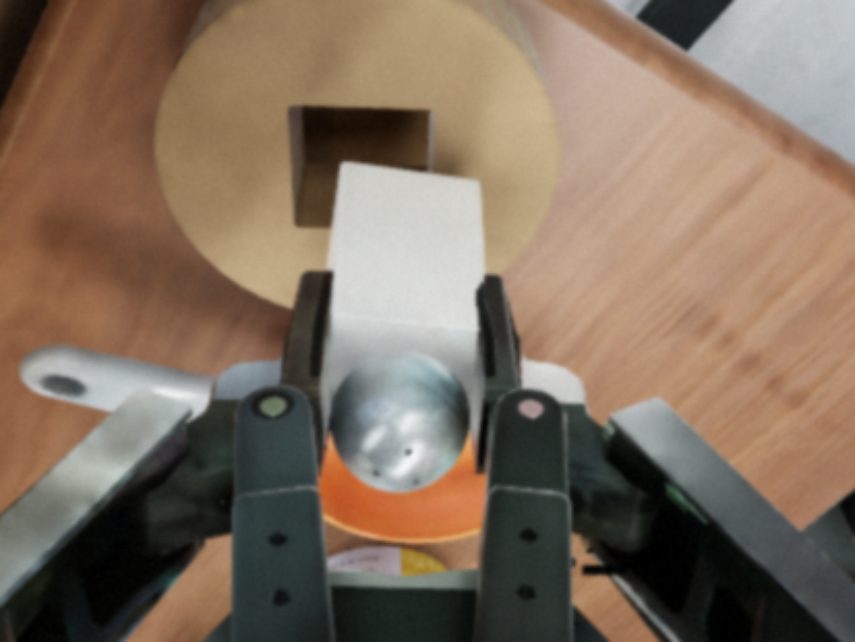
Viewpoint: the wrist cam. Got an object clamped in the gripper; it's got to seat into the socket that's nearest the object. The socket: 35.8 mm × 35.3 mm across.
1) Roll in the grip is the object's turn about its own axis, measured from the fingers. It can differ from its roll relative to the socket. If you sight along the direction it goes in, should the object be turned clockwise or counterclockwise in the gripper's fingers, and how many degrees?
Counterclockwise, 6.7 degrees
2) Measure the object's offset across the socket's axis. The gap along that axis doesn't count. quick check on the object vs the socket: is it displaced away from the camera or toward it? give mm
away from the camera, 9 mm
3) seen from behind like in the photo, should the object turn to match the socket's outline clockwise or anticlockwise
anticlockwise
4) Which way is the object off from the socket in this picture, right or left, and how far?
Right, 10 mm
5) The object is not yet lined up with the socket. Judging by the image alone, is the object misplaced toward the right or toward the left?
Toward the right
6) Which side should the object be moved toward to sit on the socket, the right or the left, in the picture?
left
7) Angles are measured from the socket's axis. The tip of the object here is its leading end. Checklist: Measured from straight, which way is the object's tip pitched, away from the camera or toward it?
The tip is pitched 4.4° away from the camera.
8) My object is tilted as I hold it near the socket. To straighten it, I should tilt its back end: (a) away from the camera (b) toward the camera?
a
